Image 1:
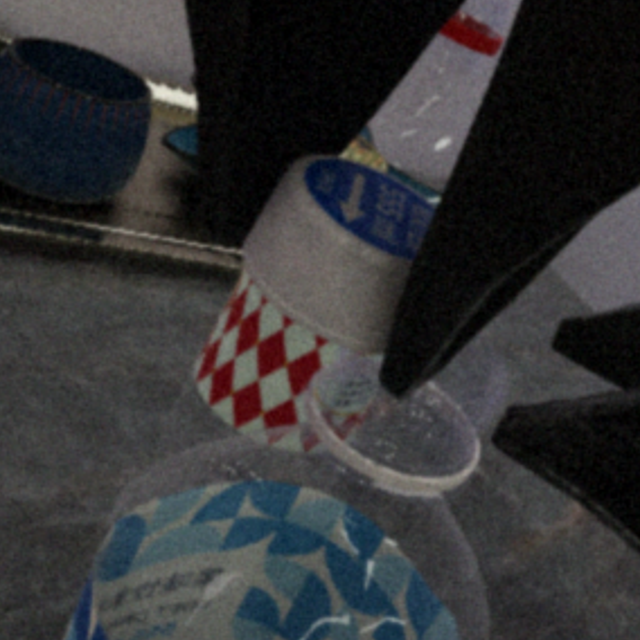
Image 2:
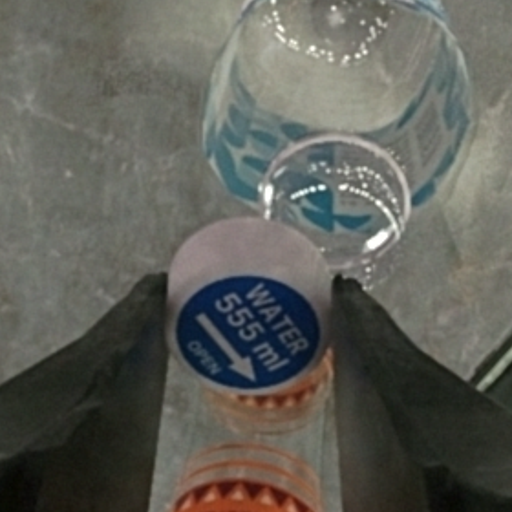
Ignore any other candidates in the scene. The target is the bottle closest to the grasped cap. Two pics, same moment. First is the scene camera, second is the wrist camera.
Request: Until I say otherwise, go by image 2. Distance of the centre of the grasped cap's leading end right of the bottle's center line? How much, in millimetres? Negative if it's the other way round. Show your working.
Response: Leading end at (249, 286), bottle at (333, 241)
Gap along the axis ≈ 2.3 mm
Pushed straight on, it lands at (250, 279)
Its miss has a component of 78.0 px left
Scale that way ≈ 5.38 px/mm
Offset = 78.0 / 5.38 = 14.5 mm
=> -14.5
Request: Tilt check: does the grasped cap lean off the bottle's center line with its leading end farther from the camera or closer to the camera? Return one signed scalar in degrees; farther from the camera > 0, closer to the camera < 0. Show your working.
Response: Leading end at (249, 286)
10 mm back along its center line: (248, 318)
If it were straight, that would be at (243, 317)
The difference has a component of 0.3 px farther from the camera
At about 4.56 px/mm, that's 0.3 / 4.56 = 0.1 mm
Its back end leans asin(0.1 / 10) = 1° that way, so its leading end points closer to the camera
=> -1
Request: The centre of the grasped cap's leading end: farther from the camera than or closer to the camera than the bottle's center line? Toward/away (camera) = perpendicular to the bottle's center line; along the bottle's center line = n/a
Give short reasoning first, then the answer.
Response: Image 2: leading end at (249, 286), bottle at (333, 241)
Image 1: leading end at (338, 286), bottle at (438, 343)
Let g be the gap along the axis, d the offset away from image 2's camera, and s the offset to the right in image 2
s ≈ -14.5 mm
In image 2 it looks 8.6 mm out along the axis: 0.51 g + 0.86 d + 0.09 s = 8.6
In image 1 it looks 0.4 mm out along the axis: 0.9 g - 0.41 d - 0.17 s = 0.4
Solving: g = 2.3 mm, d = 10.1 mm
=> farther
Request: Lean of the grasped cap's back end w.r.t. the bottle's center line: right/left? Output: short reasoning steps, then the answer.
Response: Leading end at (249, 286)
10 mm back along its center line: (248, 318)
If it were straight, that would be at (243, 317)
The difference has a component of 4.7 px right
At about 5.65 px/mm, that's 4.7 / 5.65 = 0.8 mm
Its back end leans asin(0.8 / 10) = 5° that way, so its leading end points left
=> right
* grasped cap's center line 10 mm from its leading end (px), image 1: (369, 234)
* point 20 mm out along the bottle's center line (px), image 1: (496, 237)
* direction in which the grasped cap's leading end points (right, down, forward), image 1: [-0.53, 0.78, 0.34]
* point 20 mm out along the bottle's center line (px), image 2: (331, 305)
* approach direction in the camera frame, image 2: [0.09, -0.53, 0.84]
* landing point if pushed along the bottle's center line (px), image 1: (332, 298)
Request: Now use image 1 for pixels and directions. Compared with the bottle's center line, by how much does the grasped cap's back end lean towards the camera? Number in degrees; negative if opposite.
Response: +2
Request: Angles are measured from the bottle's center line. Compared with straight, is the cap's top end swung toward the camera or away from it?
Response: The top end is swung toward the camera.
